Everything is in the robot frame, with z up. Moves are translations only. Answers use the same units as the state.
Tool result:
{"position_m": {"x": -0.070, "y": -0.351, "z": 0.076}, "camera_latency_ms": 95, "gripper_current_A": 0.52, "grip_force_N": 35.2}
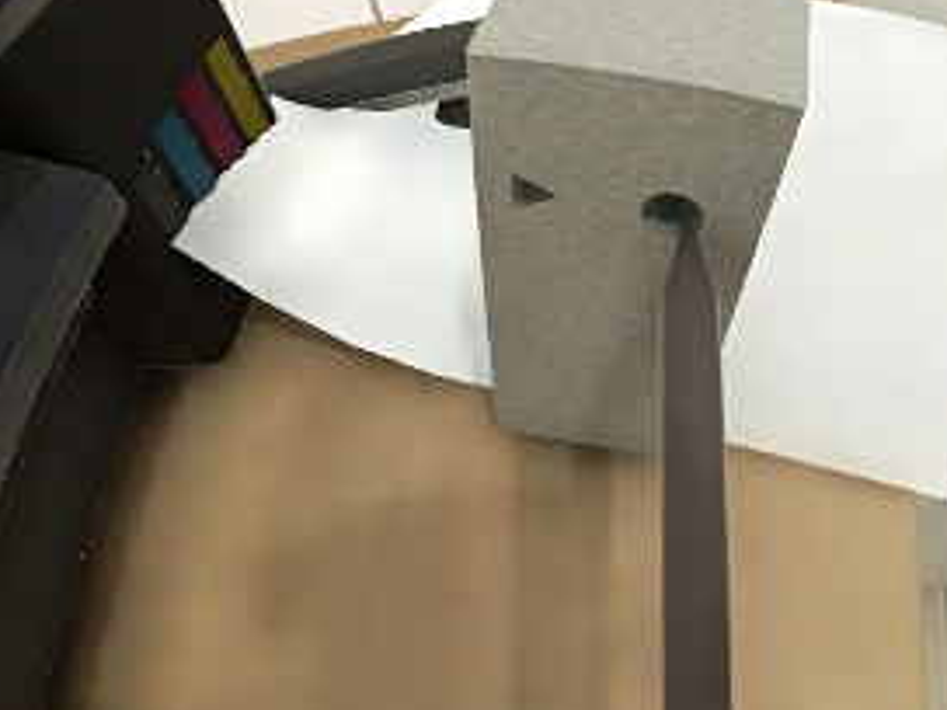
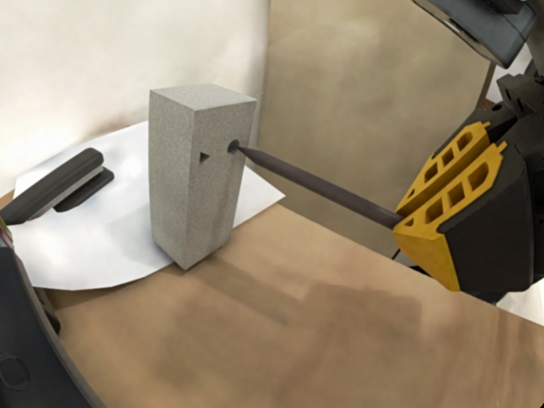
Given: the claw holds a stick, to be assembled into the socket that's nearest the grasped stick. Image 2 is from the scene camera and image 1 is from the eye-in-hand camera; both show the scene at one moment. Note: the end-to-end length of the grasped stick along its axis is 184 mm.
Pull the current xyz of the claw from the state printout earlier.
{"x": -0.070, "y": -0.351, "z": 0.076}
